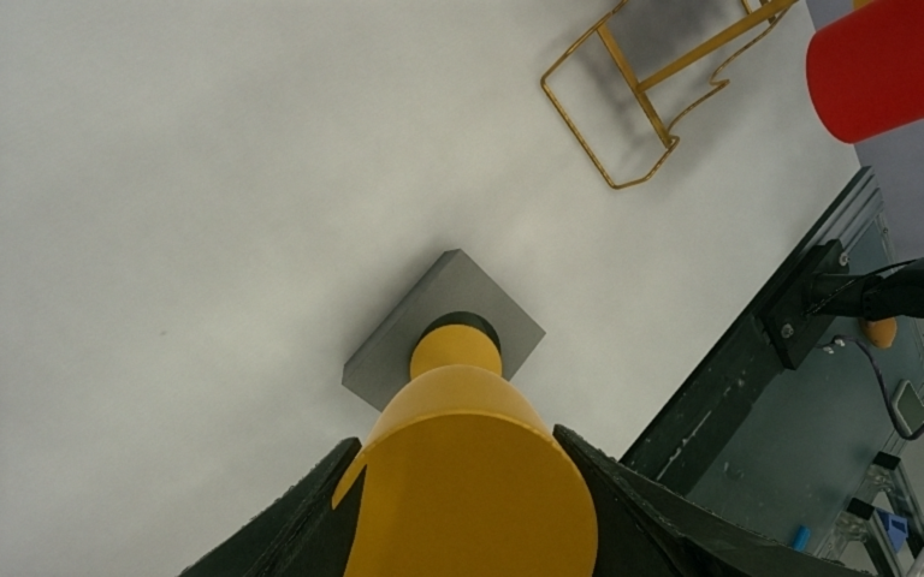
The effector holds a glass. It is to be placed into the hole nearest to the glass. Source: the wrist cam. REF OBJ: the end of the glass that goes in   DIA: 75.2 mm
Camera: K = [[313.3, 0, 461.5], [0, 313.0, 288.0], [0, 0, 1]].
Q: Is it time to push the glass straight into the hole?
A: Not yet. Swing the glass's back end 17° right, pivoting on its leading end. Shift the glass 7.6 mm right and 6.2 mm toward the top of the picture. Then guide it straight in.

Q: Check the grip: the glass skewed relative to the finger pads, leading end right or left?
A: right

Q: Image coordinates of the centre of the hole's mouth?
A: [459, 356]

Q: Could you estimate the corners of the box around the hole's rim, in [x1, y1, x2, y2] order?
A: [414, 311, 500, 401]

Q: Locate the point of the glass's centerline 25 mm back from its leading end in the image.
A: [456, 380]

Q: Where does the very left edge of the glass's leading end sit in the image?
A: [410, 370]

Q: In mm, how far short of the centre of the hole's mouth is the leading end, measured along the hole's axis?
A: Can't tell exactly from this far: roughly 0 to 18 mm. A closer look would settle it.

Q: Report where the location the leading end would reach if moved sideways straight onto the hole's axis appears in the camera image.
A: [464, 361]

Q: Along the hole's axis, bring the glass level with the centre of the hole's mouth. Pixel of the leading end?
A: [451, 364]
